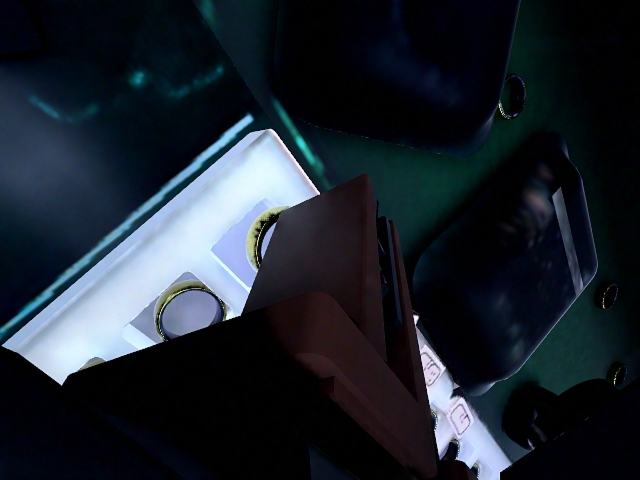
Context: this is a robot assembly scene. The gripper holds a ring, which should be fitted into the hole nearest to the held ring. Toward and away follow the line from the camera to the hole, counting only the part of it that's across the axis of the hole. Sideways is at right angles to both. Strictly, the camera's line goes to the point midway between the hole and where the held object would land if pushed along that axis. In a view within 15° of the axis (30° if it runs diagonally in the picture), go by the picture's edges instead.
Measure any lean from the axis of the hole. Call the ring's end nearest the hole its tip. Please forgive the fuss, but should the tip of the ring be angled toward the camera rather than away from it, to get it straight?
No
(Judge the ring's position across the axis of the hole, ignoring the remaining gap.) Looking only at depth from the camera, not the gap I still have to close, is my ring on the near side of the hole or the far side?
It's on the near side.
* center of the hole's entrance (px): [264, 249]
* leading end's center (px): [280, 242]
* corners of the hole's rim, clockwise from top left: [207, 250], [268, 194], [312, 249], [260, 302]
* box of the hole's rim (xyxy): [207, 194, 312, 302]
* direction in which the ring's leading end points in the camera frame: [-0.55, -0.23, 0.81]
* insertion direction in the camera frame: [-0.48, -0.20, 0.85]
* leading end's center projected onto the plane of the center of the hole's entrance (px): [263, 233]
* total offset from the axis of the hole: 6.0 mm
